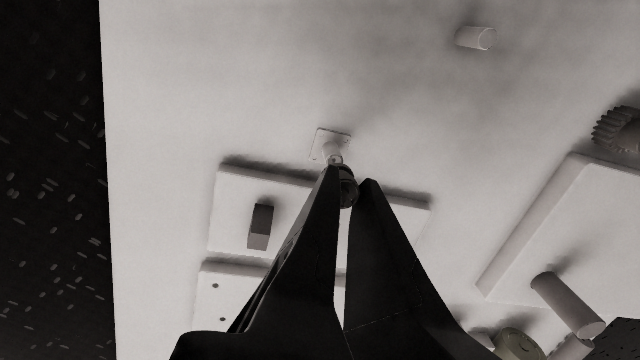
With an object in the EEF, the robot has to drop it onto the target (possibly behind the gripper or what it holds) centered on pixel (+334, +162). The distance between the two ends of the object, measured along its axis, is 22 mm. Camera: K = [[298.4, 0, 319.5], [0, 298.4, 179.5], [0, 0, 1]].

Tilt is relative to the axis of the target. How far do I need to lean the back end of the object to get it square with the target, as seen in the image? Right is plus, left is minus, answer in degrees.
-3°

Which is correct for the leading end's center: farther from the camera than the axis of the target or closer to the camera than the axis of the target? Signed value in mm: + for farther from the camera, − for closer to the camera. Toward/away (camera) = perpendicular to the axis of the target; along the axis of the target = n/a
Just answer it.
3.4
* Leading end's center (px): (336, 178)
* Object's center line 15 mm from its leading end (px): (343, 194)
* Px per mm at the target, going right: 2.2
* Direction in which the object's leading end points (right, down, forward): [-0.14, -0.44, 0.89]
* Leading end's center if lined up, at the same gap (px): (337, 170)
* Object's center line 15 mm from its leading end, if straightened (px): (342, 196)
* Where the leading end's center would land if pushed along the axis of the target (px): (333, 169)
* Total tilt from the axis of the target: 3 degrees
